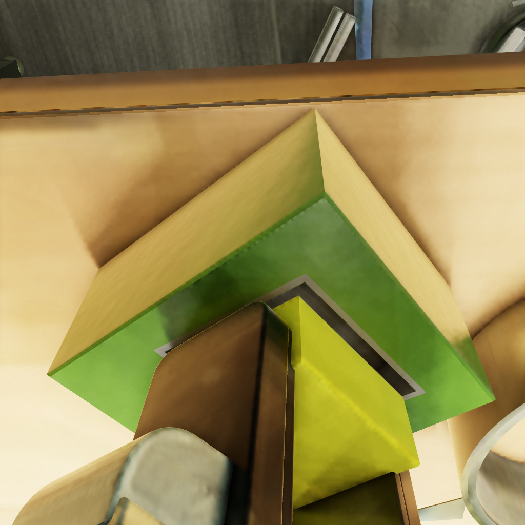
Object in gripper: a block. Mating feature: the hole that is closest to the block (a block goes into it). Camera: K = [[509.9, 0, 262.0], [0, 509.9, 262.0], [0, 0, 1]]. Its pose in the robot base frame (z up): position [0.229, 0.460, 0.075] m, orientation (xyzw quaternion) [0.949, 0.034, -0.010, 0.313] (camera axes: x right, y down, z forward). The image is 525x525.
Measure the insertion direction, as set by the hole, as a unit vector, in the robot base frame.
[0.00, 0.00, -1.00]
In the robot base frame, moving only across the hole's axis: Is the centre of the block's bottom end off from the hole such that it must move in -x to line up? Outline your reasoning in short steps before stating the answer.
Move right ≈ 0.6 mm, along [1.00, 0.09, 0.00]
Move away from the camera ≈ 0.1 mm, along [0.09, -1.00, 0.00]
x: 0.6 × 1.0 + 0.1 × 0.09 = 0.6 mm
Final answer: No
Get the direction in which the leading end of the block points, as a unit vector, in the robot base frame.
[-0.01, -0.04, -1.00]
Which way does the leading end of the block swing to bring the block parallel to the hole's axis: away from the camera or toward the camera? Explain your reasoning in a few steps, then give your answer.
If it were straight, the block would be seen about 49° from end-on
It's seen about 47° from end-on
Its back end leans 49 - 47 = 2° toward the camera, so its leading end points away from the camera
Final answer: Toward
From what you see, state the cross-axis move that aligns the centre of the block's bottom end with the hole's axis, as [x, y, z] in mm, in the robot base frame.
[0.6, 0.0, 0.0]
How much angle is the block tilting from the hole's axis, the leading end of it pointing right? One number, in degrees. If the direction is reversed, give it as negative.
-1
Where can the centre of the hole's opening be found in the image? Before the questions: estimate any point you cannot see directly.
(292, 371)
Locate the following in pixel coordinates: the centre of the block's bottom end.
(289, 376)
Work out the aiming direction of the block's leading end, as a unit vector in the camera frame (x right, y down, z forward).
[0.03, -0.56, 0.83]
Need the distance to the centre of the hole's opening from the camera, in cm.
9.2 cm
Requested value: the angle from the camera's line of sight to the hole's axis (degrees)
48
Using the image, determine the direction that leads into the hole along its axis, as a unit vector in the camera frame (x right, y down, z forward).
[0.04, -0.59, 0.80]
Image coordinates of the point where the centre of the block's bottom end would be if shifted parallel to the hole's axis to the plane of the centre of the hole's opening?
(289, 371)
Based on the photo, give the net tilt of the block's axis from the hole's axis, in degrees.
2
